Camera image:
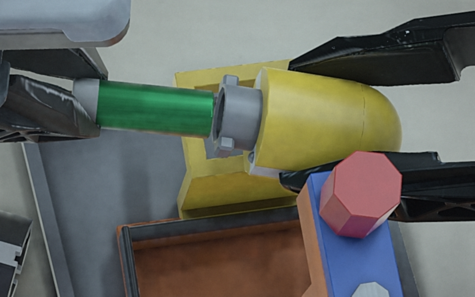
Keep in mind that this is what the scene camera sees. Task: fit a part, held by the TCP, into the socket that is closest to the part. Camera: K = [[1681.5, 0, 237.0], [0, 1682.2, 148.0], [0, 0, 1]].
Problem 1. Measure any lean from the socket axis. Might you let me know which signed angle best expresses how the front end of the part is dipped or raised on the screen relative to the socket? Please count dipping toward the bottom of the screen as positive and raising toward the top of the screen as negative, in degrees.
-3°

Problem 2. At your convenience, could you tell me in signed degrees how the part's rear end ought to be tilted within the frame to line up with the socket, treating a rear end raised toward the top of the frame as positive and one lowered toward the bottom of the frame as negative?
+3°

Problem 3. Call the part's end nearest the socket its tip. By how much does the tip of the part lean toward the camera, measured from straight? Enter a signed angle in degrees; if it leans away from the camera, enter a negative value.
4°

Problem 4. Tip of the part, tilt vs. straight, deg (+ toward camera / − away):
4°

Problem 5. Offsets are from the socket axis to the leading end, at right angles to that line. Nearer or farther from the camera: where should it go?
farther

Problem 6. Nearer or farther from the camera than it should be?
nearer
